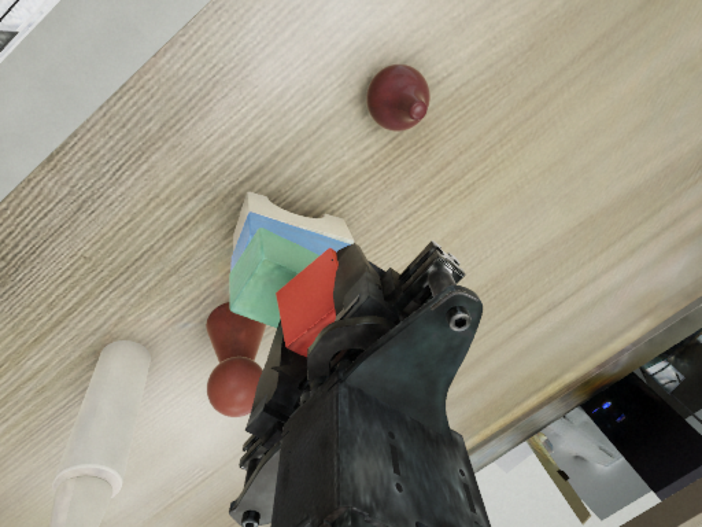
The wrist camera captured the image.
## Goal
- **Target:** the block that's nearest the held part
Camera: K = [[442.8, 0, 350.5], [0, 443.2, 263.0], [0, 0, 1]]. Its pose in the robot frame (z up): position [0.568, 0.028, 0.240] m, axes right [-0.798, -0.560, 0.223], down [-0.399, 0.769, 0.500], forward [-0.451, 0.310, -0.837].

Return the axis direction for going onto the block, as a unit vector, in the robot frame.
[0.00, 0.00, -1.00]
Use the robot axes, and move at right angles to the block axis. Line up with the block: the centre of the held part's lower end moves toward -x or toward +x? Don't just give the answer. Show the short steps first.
Move to the right ≈ -11.1 mm, along [-0.70, -0.71, 0.00]
Move away from the viewer ≈ 12.5 mm, along [-0.71, 0.70, 0.00]
x: -11.1 × -0.7 + 12.5 × -0.71 = -1.1 mm
So: -x
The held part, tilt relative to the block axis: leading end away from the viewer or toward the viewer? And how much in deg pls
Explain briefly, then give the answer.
If it were straight, the held part would be seen about 35° from end-on
It's seen about 42° from end-on
Its rear end leans 42 - 35 = 7° away from the viewer, so its leading end points toward the viewer
So: 7 degrees toward
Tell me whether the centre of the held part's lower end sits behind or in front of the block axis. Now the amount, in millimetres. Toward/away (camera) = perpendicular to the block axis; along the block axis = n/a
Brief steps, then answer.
Leading end at (326, 286), block at (305, 310)
Gap along the axis ≈ 5.2 mm
Pushed straight on, it lands at (324, 279)
Its miss has a component of 24.0 px toward the viewer
Scale that way ≈ 1.92 px/mm
Offset = 24.0 / 1.92 = 12.5 mm
So: 12.5 mm in front
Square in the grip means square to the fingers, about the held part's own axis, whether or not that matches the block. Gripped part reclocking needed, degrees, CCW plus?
+9°
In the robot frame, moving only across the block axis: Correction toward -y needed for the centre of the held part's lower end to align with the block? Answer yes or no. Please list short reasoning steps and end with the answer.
Move to the right ≈ -11.1 mm, along [-0.70, -0.71, 0.00]
Move away from the viewer ≈ 12.5 mm, along [-0.71, 0.70, 0.00]
y: -11.1 × -0.71 + 12.5 × 0.7 = 16.6 mm
So: No
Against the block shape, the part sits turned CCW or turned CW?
CW
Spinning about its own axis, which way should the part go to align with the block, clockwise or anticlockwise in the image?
It should go anticlockwise.
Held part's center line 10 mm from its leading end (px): (332, 302)
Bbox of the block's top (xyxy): [228, 256, 376, 354]
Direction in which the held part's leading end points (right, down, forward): [-0.25, -0.59, 0.76]
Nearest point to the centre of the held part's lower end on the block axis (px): (307, 317)
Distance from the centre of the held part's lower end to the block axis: 16.7 mm
